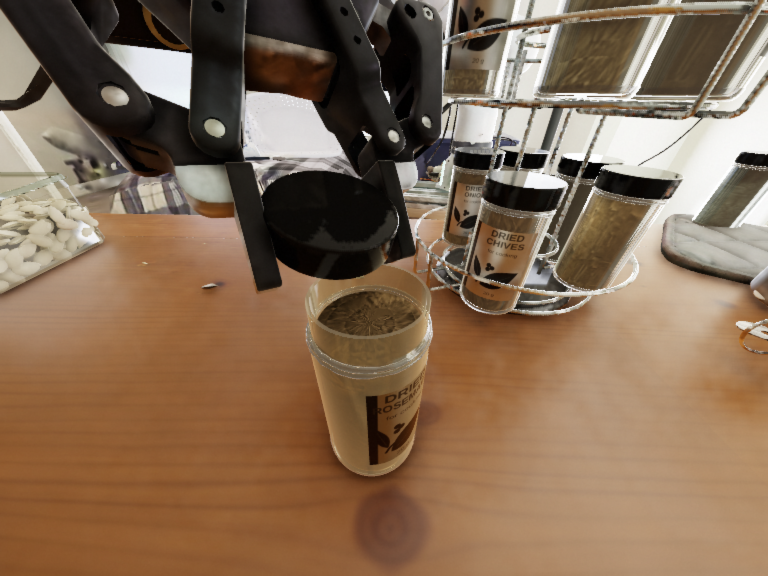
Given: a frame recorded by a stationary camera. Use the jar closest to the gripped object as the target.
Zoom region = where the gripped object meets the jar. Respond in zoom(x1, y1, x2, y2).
zoom(220, 150, 510, 440)
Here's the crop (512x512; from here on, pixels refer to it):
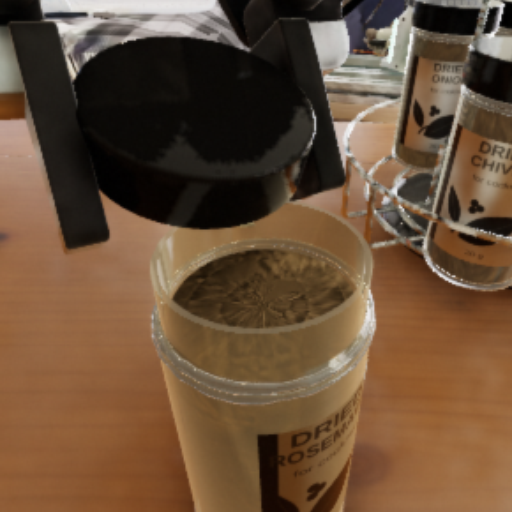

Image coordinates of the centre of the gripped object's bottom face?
(197, 147)

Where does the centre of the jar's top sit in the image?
(262, 253)

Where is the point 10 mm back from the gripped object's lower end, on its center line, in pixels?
(200, 107)

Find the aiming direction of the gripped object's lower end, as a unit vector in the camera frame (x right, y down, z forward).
[-0.23, 0.62, 0.75]

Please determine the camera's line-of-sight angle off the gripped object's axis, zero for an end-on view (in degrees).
51

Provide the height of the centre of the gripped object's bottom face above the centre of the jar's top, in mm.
11.2

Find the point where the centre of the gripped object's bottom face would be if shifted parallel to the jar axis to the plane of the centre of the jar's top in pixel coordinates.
(202, 194)

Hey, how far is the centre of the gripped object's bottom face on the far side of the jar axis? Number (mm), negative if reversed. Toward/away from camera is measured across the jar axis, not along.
23.5

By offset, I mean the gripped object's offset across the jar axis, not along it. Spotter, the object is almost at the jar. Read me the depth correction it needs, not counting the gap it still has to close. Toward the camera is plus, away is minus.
+23.5 mm

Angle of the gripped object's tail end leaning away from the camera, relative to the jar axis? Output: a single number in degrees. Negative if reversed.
-17
